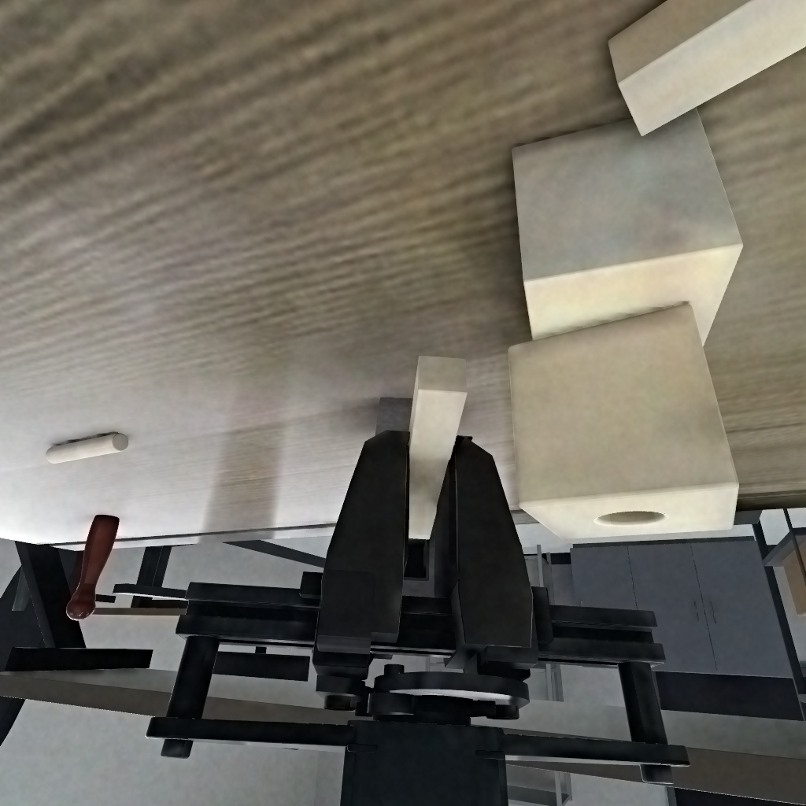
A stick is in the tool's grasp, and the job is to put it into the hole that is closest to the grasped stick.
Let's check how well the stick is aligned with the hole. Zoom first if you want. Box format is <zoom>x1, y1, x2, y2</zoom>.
<zoom>350, 450, 490, 590</zoom>
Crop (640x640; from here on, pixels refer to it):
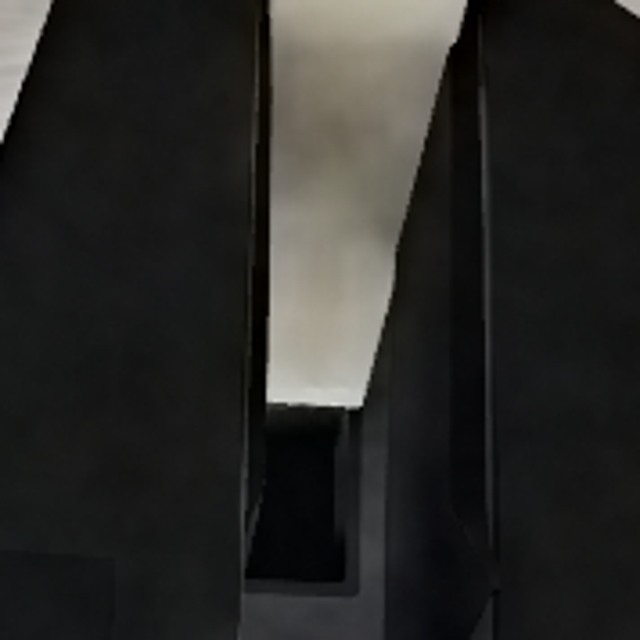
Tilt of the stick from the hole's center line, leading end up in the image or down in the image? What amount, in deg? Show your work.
Leading end at (289,335)
30 mm back along its center line: (334,103)
If it were straight, that would be at (310,220)
The difference has a component of 122.1 px up in the image
At about 16.87 px/mm, that's 122.1 / 16.87 = 7.2 mm
Its tail end leans asin(7.2 / 30) = 14° that way, so its leading end points down in the image
=> Down, 14°
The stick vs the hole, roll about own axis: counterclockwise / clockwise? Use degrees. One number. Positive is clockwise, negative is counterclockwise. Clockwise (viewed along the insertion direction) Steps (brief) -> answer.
Across its leading end, its midline runs from (216,331) to (362,340)
Matched to the hole, that would run from (216,331) to (362,339)
So it's rolled about 1° clockwise
=> 1
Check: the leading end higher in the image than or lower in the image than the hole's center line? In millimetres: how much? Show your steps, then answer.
Leading end at (289,335), hole at (262,489)
Gap along the axis ≈ 4.8 mm
Pushed straight in, it lands at (286,350)
Its miss has a component of 139.5 px up in the image
Scale that way ≈ 14.69 px/mm
Offset = 139.5 / 14.69 = 9.5 mm
=> Higher, 9.5 mm
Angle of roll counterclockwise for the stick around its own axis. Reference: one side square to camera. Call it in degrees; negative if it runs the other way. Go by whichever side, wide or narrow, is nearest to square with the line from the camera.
9
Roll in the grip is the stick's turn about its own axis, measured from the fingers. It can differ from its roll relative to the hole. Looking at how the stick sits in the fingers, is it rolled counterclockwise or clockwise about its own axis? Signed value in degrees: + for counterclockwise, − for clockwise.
0
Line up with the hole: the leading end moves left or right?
Left
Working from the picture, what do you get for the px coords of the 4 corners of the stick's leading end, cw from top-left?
(219,264), (362,273), (362,409), (213,400)
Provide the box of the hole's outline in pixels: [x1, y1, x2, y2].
[173, 400, 348, 582]
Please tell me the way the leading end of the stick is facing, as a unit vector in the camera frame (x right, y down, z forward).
[-0.07, 0.64, 0.77]
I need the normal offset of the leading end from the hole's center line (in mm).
9.7 mm
